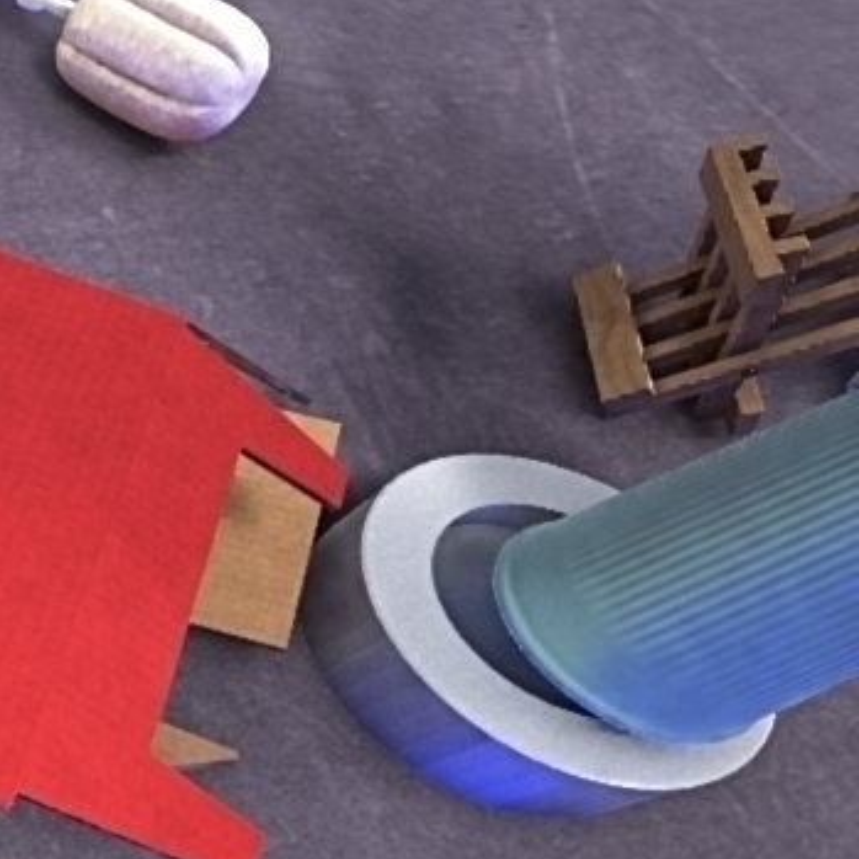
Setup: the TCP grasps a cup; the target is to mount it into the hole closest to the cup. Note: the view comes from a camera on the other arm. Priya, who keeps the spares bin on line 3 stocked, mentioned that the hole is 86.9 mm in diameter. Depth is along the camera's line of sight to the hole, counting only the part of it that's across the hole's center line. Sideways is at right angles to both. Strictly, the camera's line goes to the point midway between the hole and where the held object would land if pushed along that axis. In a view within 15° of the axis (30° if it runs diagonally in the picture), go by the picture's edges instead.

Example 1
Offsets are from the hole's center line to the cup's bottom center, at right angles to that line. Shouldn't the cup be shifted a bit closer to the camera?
Yes

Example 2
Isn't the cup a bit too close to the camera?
No

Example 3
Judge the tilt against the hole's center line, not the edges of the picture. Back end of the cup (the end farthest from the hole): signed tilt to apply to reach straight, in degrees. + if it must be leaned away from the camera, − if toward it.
-4°

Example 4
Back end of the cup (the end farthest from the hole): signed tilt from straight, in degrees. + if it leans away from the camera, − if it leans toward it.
4°

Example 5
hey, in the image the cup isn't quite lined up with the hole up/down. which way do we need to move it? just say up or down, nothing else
up

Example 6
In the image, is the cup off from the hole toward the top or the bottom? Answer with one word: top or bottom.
bottom
